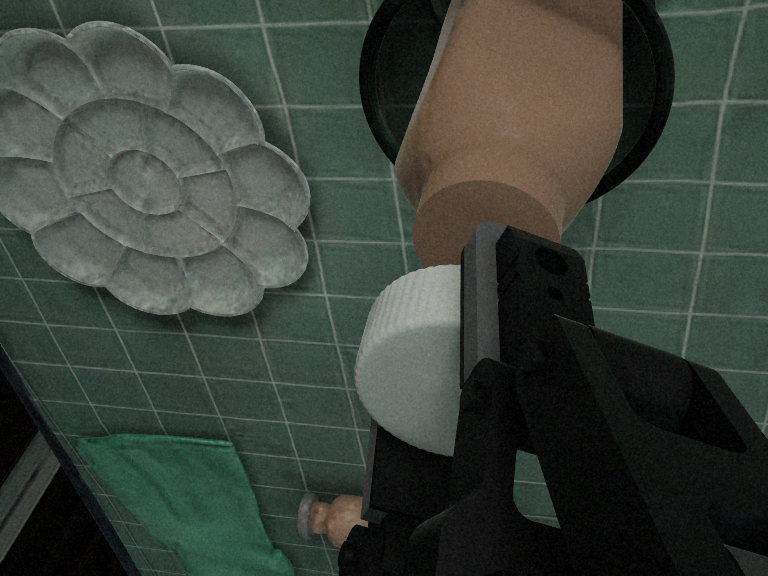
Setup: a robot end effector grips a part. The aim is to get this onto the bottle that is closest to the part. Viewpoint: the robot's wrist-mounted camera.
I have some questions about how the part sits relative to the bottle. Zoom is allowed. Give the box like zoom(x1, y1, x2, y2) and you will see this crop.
zoom(270, 90, 590, 410)
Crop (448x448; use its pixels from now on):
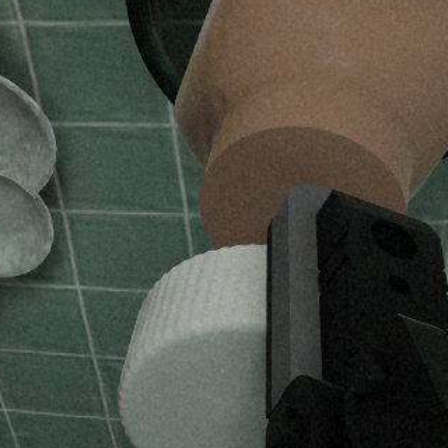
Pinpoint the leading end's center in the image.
(271, 349)
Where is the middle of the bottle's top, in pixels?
(300, 213)
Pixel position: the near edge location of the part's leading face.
(291, 245)
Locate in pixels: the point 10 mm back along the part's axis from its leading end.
(262, 398)
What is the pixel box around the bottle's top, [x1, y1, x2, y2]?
[198, 126, 407, 290]
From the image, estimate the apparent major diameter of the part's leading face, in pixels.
277
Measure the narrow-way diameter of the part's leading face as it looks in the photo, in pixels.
194
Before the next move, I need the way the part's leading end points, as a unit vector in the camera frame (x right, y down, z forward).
[0.20, -0.65, 0.73]
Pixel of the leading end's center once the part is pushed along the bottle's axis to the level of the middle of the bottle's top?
(296, 222)
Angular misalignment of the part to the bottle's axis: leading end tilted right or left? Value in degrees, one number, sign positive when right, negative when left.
-1
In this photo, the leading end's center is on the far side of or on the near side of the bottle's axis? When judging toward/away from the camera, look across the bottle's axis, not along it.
Far side
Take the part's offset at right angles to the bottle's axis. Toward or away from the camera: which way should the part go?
Toward the camera
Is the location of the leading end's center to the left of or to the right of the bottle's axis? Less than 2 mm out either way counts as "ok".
ok
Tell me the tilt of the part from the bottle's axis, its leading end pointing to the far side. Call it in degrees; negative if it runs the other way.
1
